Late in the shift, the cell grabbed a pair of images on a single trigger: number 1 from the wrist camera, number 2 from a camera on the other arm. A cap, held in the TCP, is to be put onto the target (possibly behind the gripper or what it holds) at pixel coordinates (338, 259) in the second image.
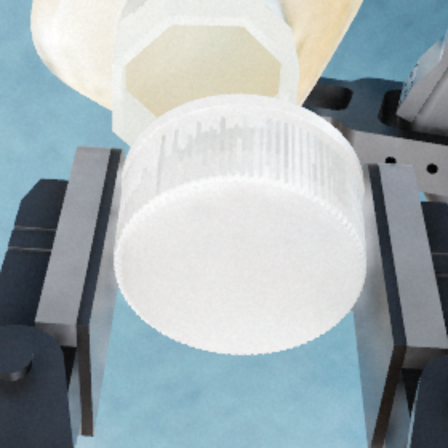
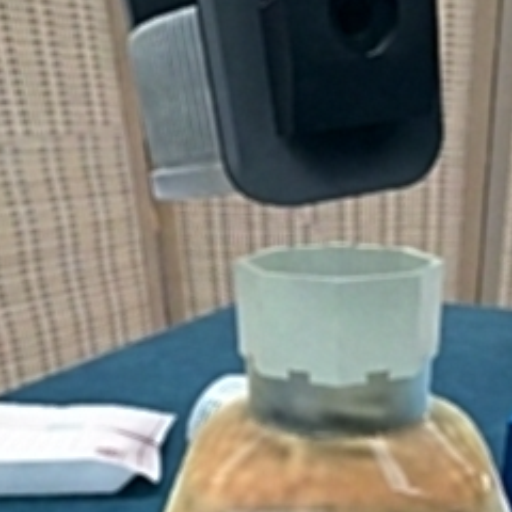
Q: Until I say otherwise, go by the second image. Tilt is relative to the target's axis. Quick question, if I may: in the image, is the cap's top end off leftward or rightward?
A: It is off 8° leftward.

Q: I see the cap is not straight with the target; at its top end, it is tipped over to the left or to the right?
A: It is tipped to the left.

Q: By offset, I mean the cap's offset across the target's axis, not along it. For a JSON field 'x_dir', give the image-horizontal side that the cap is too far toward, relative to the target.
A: left

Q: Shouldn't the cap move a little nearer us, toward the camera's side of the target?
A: No
